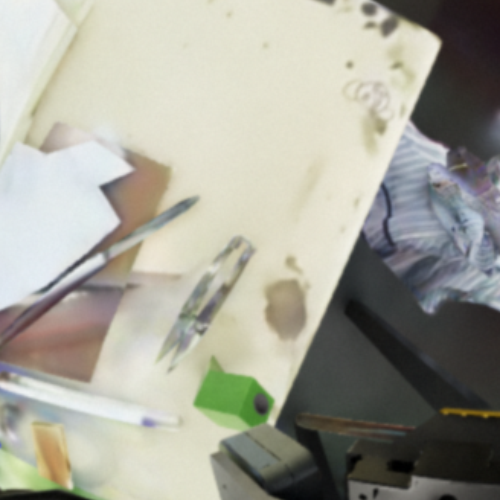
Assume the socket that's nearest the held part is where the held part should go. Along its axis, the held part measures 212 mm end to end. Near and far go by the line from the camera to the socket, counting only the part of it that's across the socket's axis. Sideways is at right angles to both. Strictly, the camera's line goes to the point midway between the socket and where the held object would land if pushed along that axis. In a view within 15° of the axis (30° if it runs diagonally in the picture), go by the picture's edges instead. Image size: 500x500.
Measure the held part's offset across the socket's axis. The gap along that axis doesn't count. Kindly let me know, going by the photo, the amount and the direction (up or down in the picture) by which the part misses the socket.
Down, 5.2 mm
